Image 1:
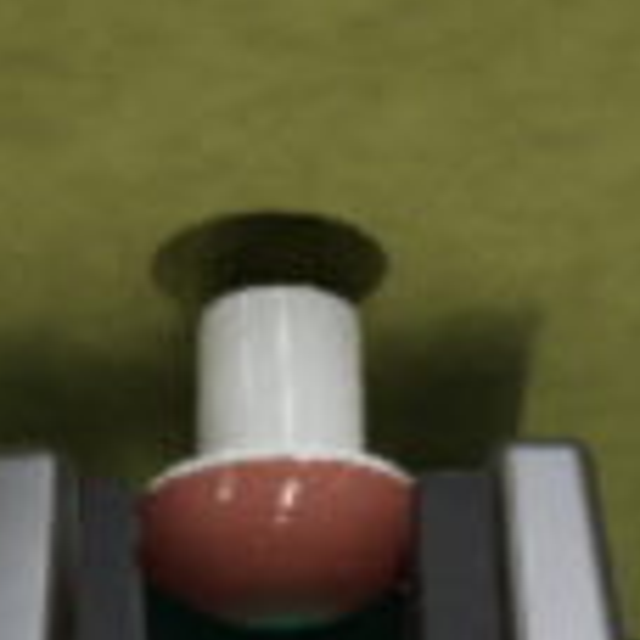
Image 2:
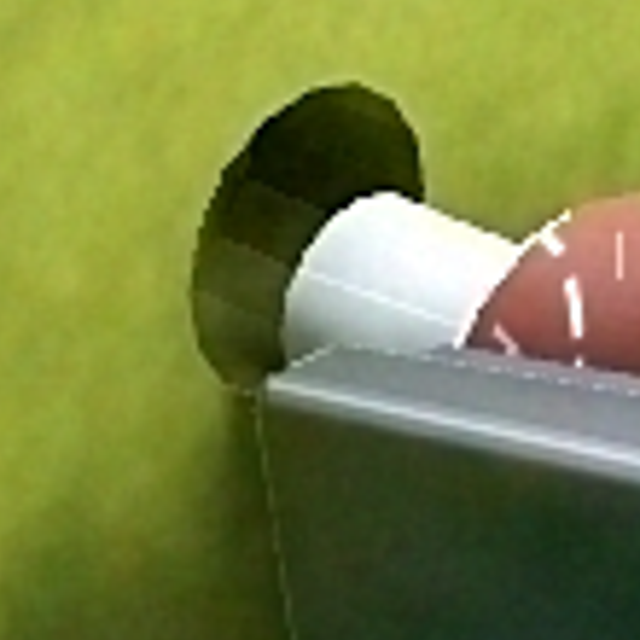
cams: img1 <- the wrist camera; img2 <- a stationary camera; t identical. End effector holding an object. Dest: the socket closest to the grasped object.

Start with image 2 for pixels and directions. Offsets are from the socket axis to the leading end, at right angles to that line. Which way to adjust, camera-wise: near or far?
Near.
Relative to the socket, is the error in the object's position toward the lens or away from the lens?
Away from the lens
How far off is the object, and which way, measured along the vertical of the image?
1.0 mm toward the bottom
